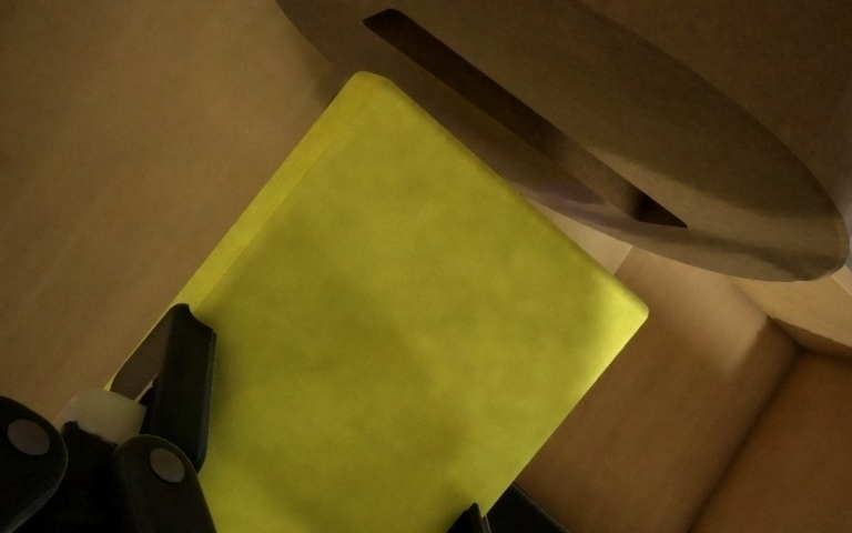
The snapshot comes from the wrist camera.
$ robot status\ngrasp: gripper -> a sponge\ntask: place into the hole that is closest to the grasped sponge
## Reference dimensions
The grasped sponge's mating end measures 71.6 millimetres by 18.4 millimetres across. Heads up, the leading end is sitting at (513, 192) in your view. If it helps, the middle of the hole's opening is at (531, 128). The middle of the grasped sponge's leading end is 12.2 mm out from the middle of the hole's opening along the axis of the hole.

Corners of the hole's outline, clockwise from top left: (358, 21), (394, 6), (694, 229), (636, 221)
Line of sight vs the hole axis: 75 degrees
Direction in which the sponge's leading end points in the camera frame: [0.63, -0.78, -0.04]
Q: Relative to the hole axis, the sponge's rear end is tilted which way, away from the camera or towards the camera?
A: Away
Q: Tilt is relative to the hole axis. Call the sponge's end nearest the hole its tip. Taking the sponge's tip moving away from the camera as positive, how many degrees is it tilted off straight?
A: -7°
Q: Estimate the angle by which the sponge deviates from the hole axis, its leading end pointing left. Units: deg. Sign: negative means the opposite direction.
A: -10
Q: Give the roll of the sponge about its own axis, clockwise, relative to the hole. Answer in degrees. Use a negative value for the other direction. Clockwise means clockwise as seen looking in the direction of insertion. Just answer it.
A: +1
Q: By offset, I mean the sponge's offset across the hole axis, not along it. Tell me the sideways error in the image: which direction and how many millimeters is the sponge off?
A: Right, 3 mm
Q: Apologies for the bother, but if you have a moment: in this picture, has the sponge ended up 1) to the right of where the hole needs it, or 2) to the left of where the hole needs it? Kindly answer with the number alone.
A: 1
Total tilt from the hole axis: 12 degrees
